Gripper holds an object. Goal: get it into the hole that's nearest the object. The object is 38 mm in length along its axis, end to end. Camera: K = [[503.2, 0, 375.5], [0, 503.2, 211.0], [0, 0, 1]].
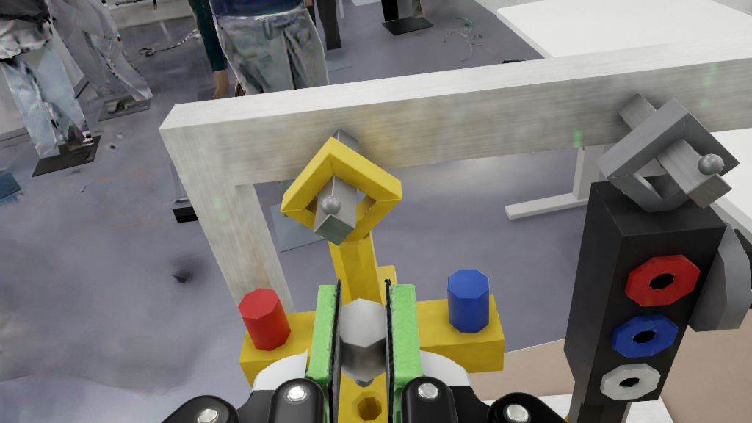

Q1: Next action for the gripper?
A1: Swing the object's tail end 6° left and 8° to the far side, pivoting on its lower end. Then push it straight in.
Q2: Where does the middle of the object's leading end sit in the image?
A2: (363, 382)
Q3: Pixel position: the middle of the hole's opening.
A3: (368, 406)
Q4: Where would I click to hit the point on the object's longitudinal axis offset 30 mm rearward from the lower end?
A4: (362, 336)
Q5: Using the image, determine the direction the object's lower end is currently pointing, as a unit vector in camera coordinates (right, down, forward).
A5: [0.00, 0.71, 0.70]
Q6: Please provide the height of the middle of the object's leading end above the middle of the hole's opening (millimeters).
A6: 15.5 mm
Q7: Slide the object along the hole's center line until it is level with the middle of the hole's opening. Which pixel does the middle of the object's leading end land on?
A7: (370, 407)
